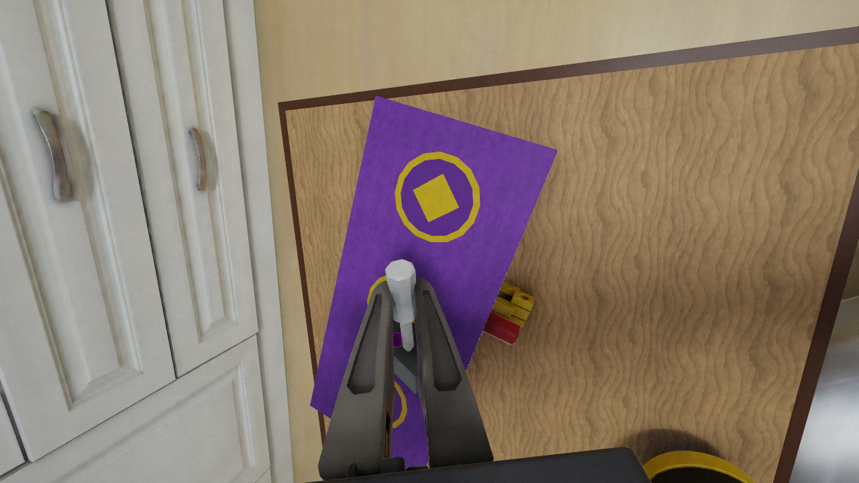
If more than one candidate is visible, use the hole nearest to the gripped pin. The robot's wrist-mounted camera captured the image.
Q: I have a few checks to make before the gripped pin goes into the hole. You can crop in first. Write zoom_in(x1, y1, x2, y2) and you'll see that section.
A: zoom_in(360, 280, 460, 380)
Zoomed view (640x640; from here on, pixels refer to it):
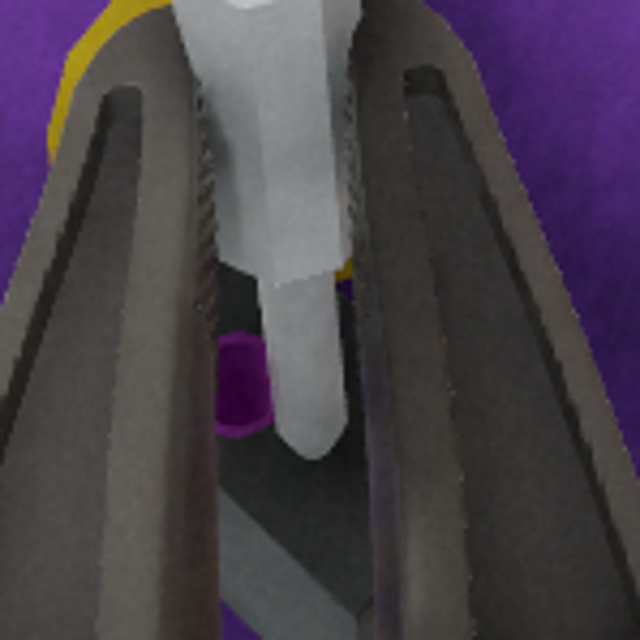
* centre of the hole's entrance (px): [237, 383]
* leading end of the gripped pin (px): [313, 444]
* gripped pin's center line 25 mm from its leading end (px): [295, 270]
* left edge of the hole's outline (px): [193, 389]
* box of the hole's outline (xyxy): [193, 342, 280, 426]
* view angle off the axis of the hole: 21°
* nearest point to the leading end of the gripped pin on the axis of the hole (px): [236, 381]
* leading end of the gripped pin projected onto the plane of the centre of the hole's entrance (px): [313, 446]
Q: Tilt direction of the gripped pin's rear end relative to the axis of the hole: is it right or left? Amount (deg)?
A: 1° left
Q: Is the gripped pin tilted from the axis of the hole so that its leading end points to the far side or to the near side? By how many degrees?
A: 12° to the near side
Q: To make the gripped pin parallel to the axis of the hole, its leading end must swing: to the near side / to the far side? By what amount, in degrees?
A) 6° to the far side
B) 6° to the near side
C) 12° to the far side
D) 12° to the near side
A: C
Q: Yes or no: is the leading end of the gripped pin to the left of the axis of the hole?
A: no
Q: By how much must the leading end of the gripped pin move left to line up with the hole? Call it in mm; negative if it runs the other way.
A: 6
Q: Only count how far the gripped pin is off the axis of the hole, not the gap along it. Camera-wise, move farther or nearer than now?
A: Farther
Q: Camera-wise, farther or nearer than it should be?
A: Nearer
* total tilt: 12°
